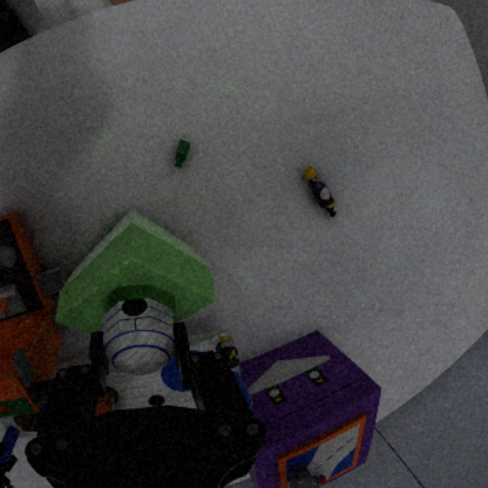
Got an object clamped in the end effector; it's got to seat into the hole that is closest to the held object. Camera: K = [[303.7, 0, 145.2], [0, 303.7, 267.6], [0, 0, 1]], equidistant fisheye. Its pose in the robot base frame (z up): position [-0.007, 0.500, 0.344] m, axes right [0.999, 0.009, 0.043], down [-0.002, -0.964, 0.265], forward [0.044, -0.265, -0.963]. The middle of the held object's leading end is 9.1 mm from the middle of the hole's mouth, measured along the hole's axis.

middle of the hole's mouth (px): [139, 306]
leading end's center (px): [138, 321]
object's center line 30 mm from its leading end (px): [141, 368]
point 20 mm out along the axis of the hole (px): [139, 337]
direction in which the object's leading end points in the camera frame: [-0.07, -0.66, 0.75]
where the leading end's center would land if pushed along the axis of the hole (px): [138, 307]

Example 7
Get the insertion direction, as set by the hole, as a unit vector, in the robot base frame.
[0.00, 0.59, -0.80]

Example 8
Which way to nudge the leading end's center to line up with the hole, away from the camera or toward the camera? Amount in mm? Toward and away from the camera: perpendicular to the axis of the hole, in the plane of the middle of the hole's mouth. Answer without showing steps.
toward, 2 mm

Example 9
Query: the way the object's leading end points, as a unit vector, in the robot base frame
[-0.04, 0.44, -0.90]

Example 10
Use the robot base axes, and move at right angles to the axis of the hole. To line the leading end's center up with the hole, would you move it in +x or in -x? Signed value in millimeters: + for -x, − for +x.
0

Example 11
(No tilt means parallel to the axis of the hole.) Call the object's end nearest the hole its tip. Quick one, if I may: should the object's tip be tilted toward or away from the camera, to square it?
Toward

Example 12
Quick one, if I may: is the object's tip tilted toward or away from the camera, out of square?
Away
